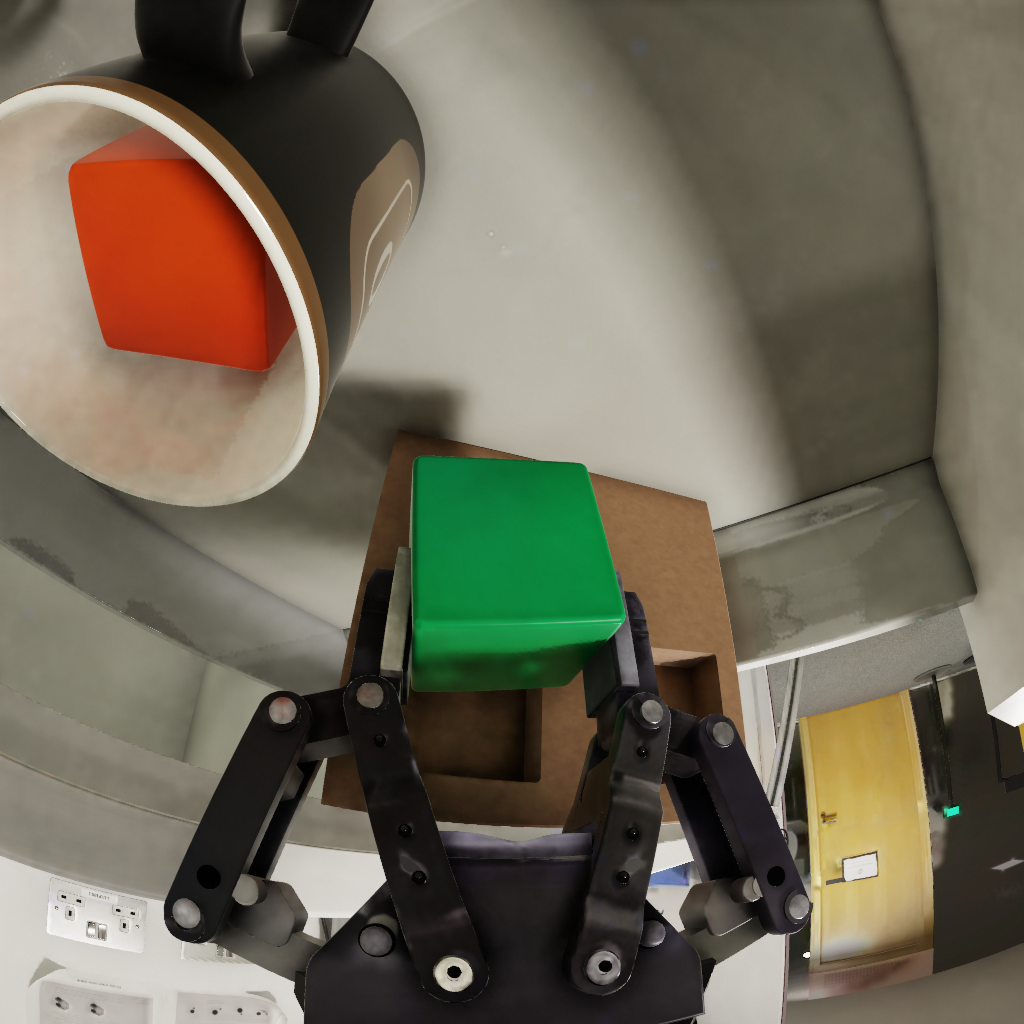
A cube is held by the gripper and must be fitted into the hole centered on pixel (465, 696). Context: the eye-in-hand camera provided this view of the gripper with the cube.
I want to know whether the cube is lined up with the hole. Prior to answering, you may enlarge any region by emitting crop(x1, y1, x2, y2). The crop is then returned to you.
crop(260, 360, 710, 810)
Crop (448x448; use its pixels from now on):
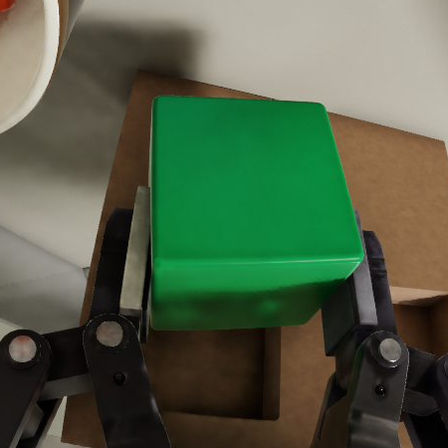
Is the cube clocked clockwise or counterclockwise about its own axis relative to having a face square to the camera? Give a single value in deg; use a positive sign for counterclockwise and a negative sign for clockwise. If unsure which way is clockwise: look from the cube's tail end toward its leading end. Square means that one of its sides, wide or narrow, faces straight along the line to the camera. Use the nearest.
21
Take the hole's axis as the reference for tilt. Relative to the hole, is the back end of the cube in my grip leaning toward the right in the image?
No
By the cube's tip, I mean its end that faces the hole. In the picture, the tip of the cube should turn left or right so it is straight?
left
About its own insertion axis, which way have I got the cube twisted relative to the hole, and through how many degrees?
Counterclockwise, through 9 degrees.
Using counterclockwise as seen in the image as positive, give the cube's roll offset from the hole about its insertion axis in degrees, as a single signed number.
9
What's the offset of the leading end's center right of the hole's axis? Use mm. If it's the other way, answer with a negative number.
4.5
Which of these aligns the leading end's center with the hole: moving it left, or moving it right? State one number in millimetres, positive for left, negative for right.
4.5
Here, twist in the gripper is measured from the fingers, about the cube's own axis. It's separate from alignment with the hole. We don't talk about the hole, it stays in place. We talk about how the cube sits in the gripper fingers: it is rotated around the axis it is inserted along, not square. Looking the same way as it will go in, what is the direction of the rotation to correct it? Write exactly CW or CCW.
CW
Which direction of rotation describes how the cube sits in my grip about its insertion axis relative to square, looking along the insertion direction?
Counterclockwise
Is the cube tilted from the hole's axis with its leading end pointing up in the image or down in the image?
down
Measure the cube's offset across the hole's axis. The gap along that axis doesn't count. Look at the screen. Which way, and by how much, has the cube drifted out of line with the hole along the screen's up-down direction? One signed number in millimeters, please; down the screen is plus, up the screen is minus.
-25.4 mm
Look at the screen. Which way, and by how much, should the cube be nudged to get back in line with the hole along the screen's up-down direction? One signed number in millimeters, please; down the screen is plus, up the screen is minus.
+25.4 mm
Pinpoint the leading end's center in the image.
(223, 258)
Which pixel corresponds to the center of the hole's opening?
(204, 335)
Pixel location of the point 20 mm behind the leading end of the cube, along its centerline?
(233, 228)
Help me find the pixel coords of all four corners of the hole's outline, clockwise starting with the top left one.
(136, 248), (282, 272), (279, 421), (113, 403)
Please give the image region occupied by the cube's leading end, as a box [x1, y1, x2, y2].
[148, 193, 307, 332]
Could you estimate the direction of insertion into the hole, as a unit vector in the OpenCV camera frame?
[-0.28, 0.56, 0.78]
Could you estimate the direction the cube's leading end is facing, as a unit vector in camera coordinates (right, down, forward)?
[-0.18, 0.60, 0.78]
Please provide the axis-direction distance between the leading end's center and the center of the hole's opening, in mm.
4.2
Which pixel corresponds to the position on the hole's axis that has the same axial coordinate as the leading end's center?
(207, 331)
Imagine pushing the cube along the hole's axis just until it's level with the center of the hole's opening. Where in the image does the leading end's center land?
(220, 262)
